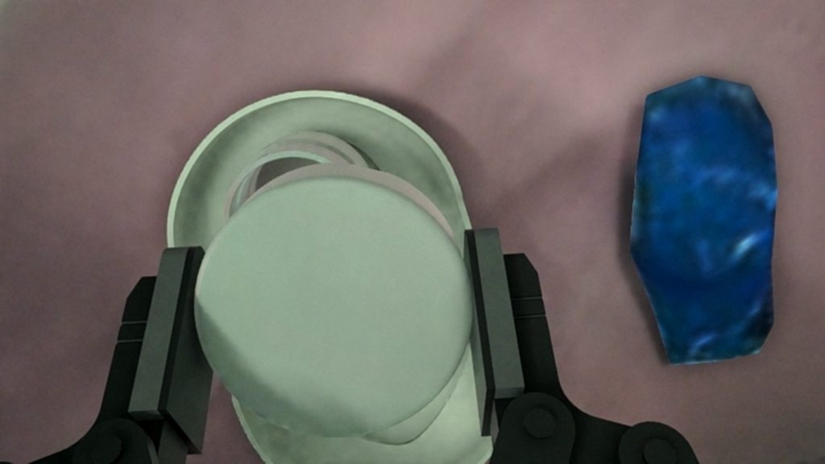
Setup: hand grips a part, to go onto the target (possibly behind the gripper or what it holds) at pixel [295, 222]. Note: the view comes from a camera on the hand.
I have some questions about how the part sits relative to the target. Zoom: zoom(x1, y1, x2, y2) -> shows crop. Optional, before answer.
zoom(200, 14, 650, 464)
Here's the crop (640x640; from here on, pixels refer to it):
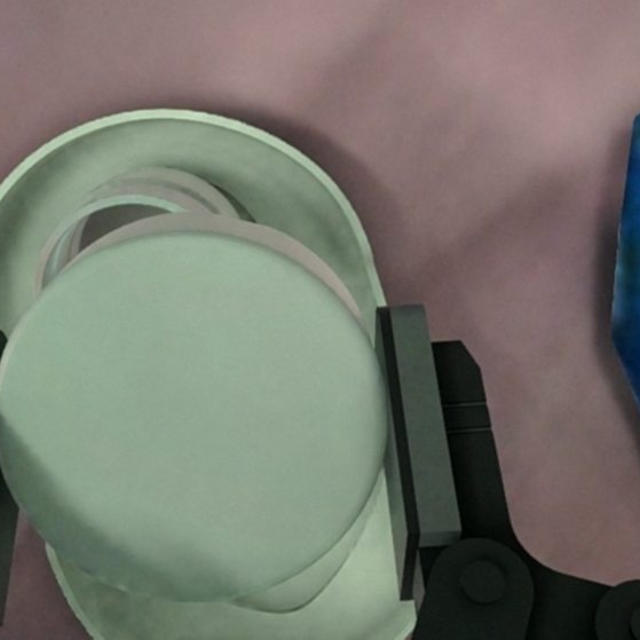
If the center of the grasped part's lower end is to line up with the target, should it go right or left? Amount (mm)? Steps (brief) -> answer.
Leading end at (200, 385), target at (136, 297)
Gap along the axis ≈ 64.4 mm
Pushed straight on, it lands at (222, 292)
Its miss has a component of 86.7 px right
Scale that way ≈ 4.53 px/mm
Offset = 86.7 / 4.53 = 19.1 mm
So: left, 19.1 mm
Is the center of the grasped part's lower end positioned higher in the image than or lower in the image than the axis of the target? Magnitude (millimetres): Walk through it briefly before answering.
Leading end at (200, 385), target at (136, 297)
Gap along the axis ≈ 64.4 mm
Pushed straight on, it lands at (222, 292)
Its miss has a component of 4.1 px toward the top of the picture
Scale that way ≈ 4.4 px/mm
Offset = 4.1 / 4.4 = 0.9 mm
So: higher, 0.9 mm
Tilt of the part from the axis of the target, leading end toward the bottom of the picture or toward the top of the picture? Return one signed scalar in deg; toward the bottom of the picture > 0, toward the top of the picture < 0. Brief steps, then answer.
Leading end at (200, 385)
10 mm back along its center line: (195, 407)
If it were straight, that would be at (195, 406)
The difference has a component of 0.4 px toward the bottom of the picture
At about 6.39 px/mm, that's 0.4 / 6.39 = 0.1 mm
Its rear end leans asin(0.1 / 10) = 1° that way, so its leading end points toward the top of the picture
So: -1
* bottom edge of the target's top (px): (140, 395)
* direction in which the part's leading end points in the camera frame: [-0.03, -0.25, 0.97]
